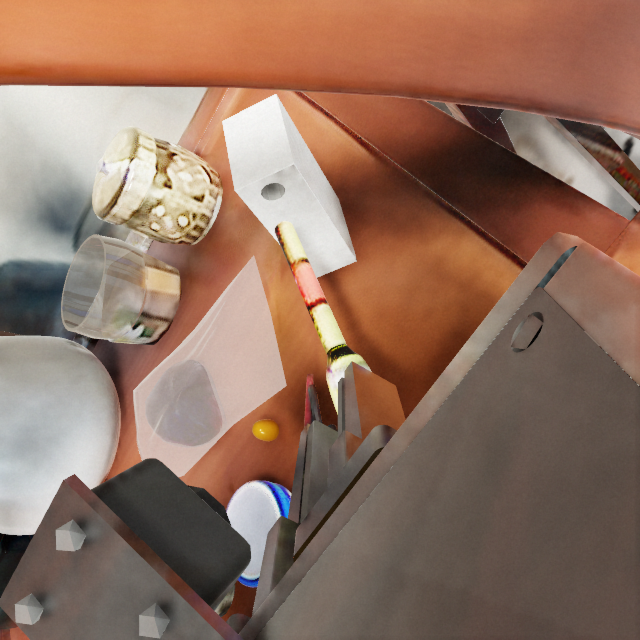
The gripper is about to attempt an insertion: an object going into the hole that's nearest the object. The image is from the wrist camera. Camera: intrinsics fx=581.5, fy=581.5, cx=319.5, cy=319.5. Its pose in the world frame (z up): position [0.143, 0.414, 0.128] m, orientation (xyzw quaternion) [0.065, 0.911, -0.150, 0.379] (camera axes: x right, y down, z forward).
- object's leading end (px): (282, 225)
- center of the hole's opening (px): (273, 191)
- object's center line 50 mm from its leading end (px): (331, 338)
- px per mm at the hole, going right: 2.6
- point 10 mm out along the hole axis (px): (277, 211)

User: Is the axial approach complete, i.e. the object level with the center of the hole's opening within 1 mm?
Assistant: no
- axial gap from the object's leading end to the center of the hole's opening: 20.3 mm
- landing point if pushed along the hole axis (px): (273, 185)
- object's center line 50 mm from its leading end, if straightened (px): (309, 344)

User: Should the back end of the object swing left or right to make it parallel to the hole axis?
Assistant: left

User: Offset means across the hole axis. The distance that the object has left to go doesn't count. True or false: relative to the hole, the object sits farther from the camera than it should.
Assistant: False

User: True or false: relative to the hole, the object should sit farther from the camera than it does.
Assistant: True

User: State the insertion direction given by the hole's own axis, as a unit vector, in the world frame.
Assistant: [0.29, -0.96, 0.00]

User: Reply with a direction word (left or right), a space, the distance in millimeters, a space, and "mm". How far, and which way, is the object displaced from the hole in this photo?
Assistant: right 0.6 mm

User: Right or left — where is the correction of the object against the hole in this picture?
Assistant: Left

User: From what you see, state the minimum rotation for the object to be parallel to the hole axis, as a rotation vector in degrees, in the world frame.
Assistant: [6, 2, -6]

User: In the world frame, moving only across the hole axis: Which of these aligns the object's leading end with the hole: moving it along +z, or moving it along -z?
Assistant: -z

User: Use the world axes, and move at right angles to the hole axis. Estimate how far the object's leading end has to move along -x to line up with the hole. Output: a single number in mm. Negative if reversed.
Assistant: -2.7
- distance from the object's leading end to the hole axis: 3.6 mm
